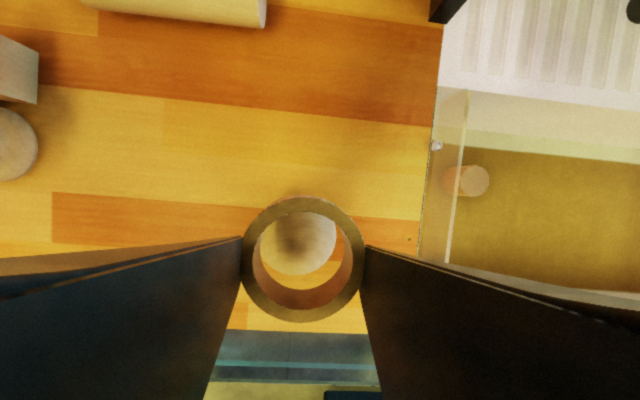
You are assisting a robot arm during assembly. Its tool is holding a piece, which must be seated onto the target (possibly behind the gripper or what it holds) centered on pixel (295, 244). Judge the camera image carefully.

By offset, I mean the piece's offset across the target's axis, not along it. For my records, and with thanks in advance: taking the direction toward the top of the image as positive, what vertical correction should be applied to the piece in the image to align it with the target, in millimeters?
-1.8 mm
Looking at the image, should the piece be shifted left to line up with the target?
Yes
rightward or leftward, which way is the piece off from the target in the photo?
rightward
